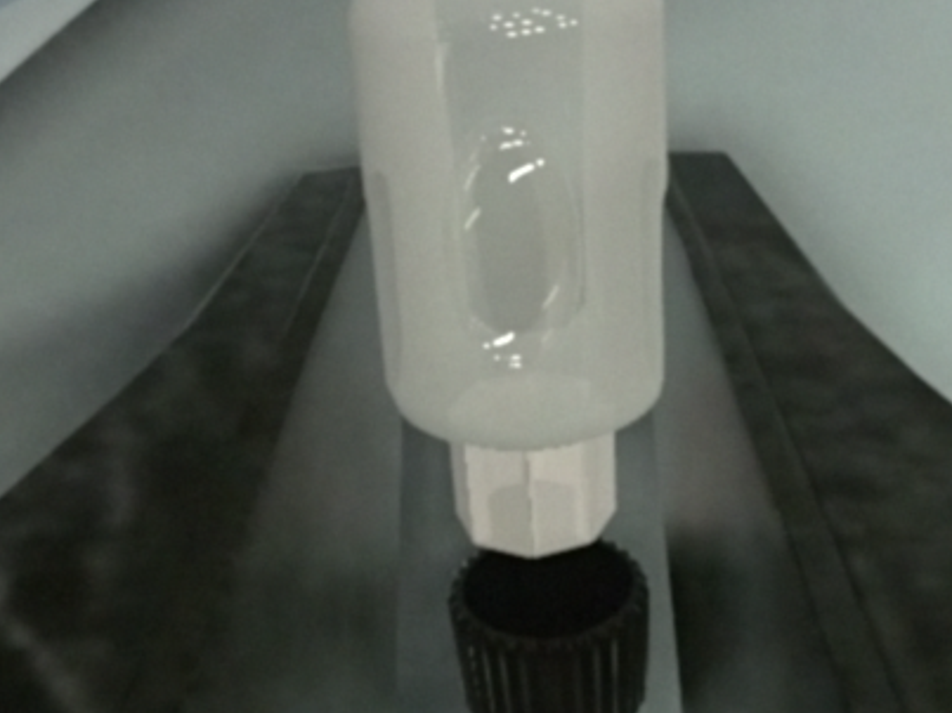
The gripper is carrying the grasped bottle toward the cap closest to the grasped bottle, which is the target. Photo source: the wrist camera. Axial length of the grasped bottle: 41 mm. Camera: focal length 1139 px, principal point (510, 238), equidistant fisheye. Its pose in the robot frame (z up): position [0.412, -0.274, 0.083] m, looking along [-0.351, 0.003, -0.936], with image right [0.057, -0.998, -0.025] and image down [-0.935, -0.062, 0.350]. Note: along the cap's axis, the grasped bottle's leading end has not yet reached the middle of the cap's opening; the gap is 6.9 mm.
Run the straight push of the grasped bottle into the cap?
Yes. It's lined up and straight, so slide it straight in.

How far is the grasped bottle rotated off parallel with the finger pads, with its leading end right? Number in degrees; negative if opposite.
0

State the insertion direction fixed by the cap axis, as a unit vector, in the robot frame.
[-0.99, -0.14, 0.00]

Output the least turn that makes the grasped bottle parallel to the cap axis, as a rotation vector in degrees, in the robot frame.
[0, -1, 1]
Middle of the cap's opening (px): (547, 583)
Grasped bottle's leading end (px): (535, 511)
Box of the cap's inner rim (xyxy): [462, 535, 632, 638]
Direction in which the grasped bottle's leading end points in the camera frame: [0.06, 0.94, 0.33]
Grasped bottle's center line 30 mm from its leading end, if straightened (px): (503, 134)
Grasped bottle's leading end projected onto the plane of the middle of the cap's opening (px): (541, 581)
